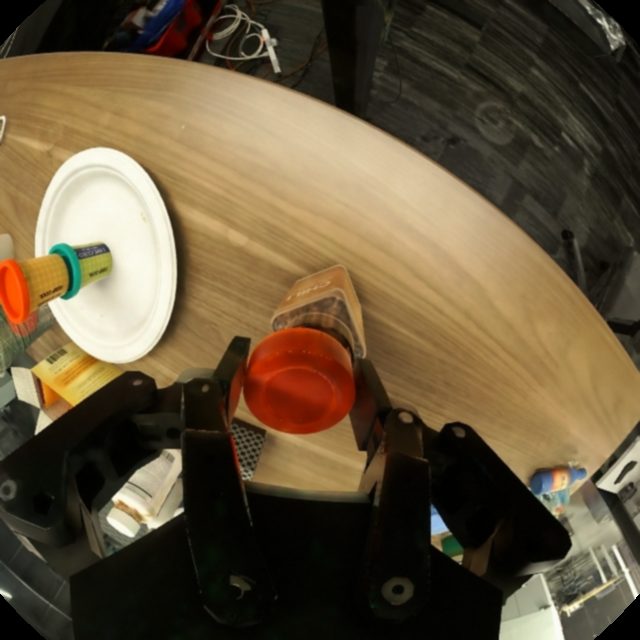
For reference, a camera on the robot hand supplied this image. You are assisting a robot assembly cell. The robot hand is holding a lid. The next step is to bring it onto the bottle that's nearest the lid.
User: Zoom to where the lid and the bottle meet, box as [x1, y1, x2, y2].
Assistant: [220, 280, 410, 470]
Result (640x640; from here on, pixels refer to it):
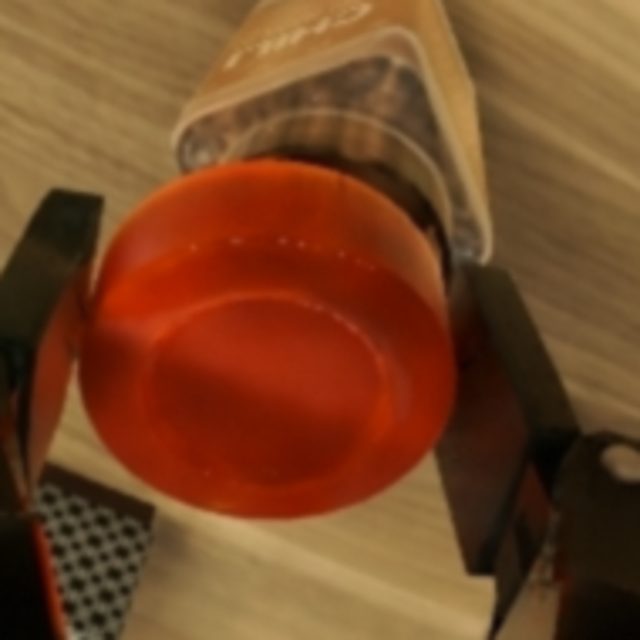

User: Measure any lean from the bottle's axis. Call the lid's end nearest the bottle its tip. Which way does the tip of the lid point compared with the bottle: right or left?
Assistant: Left

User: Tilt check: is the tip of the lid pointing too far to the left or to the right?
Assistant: left

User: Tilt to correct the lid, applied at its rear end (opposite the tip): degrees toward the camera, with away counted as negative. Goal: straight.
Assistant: 3°

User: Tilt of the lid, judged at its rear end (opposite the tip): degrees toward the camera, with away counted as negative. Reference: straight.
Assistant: -3°
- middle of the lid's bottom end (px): (269, 314)
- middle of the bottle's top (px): (316, 269)
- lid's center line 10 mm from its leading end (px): (267, 364)
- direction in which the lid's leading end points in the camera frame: [-0.03, -0.44, 0.90]
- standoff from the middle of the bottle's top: 12.6 mm
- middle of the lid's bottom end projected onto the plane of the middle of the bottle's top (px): (282, 266)
